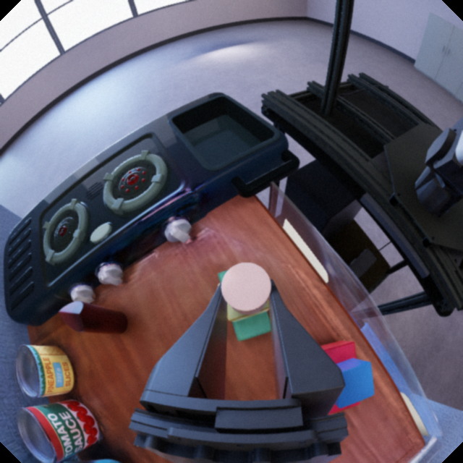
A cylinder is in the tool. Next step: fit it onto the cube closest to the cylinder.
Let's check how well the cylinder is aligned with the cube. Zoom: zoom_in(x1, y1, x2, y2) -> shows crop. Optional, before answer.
zoom_in(180, 260, 300, 380)
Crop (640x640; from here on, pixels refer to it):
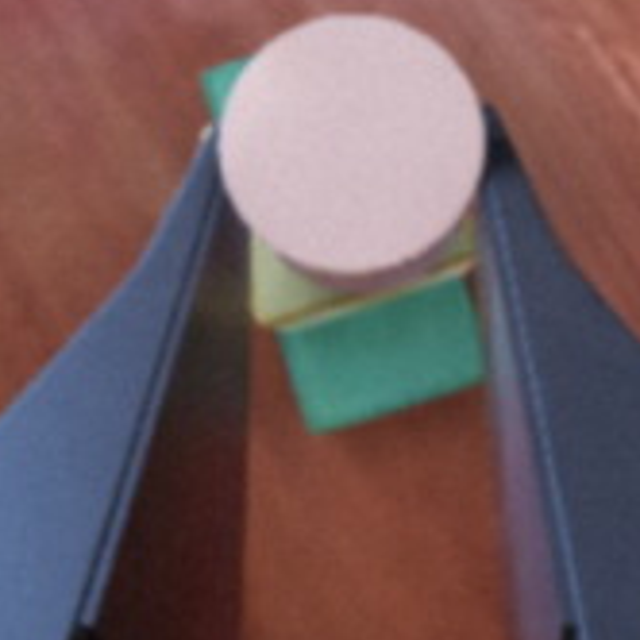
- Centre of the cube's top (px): [336, 192]
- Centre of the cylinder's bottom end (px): [360, 187]
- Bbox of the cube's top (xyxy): [193, 54, 485, 334]
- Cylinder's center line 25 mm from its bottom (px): [353, 149]
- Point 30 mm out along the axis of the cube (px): [321, 153]
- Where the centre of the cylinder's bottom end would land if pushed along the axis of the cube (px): [361, 188]
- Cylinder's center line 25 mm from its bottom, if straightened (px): [353, 154]
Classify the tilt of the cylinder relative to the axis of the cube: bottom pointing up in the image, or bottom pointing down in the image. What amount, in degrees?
Down, 1°
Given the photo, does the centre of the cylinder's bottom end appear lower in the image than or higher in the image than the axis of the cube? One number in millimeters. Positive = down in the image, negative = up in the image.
-0.5
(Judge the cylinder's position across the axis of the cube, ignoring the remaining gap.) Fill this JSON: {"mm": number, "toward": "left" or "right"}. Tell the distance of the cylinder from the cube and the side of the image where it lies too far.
{"mm": 3.2, "toward": "right"}
